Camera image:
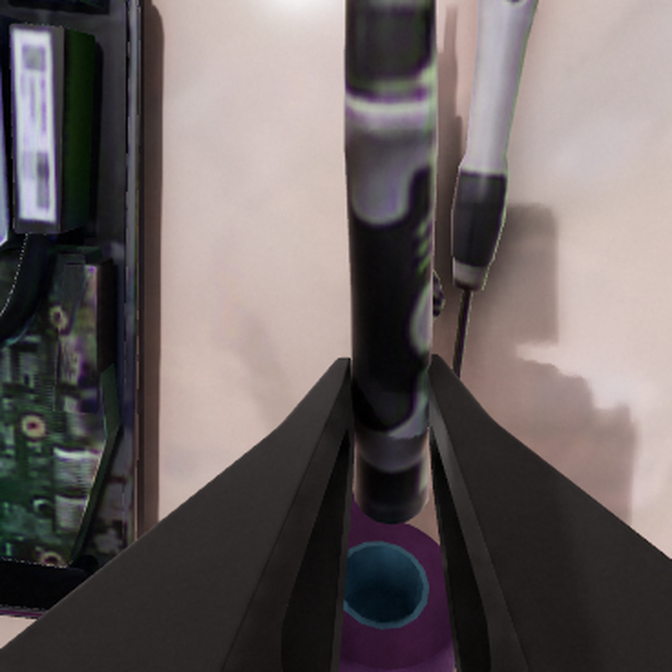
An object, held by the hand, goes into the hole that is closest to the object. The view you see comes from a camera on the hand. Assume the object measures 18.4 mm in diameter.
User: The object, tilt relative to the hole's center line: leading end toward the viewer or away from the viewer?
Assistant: Away

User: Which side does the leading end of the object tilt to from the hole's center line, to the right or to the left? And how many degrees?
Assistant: Right, 5 deg

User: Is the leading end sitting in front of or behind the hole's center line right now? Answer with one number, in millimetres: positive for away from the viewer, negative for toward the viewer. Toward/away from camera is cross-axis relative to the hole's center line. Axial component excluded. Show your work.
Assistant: Leading end at (391, 490), hole at (381, 581)
Gap along the axis ≈ 16.9 mm
Pushed straight in, it lands at (383, 549)
Its miss has a component of 31.8 px away from the viewer
Scale that way ≈ 3.59 px/mm
Offset = 31.8 / 3.59 = 8.9 mm
Final answer: 8.9
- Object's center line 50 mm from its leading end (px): (390, 327)
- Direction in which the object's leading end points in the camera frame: [0.01, 0.89, 0.45]
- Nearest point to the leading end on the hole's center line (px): (389, 518)
